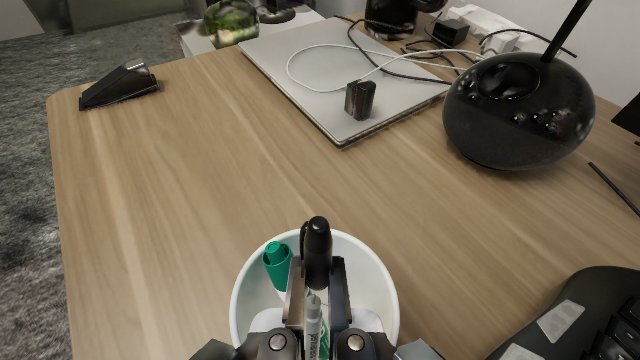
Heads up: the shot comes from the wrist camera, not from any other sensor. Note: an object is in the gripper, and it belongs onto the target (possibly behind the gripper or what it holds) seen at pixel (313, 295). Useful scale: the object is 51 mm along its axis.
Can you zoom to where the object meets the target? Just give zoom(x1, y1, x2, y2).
zoom(270, 220, 370, 320)
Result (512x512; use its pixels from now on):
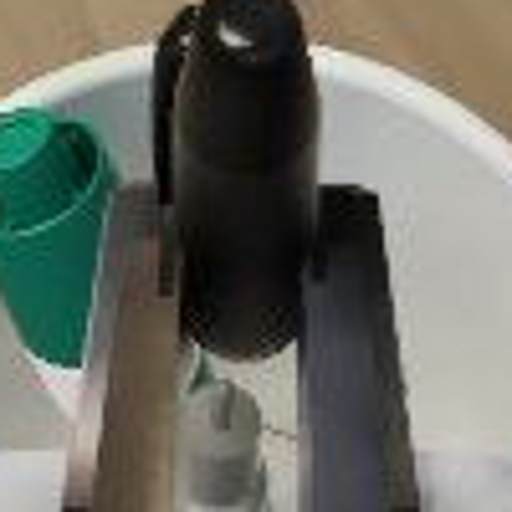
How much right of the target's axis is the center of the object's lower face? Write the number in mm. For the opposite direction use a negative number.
2
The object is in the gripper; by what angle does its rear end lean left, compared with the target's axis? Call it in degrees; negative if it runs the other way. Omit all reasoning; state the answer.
1
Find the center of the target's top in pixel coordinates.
(222, 386)
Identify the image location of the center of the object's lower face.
(243, 295)
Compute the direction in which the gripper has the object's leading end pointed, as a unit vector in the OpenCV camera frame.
[-0.01, 0.63, 0.77]
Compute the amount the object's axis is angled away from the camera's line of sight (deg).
21°
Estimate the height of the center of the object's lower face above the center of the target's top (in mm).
26 mm
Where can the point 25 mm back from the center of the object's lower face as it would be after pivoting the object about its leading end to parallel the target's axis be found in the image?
(249, 180)
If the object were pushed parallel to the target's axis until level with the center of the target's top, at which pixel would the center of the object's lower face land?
(239, 384)
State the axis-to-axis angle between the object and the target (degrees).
1°
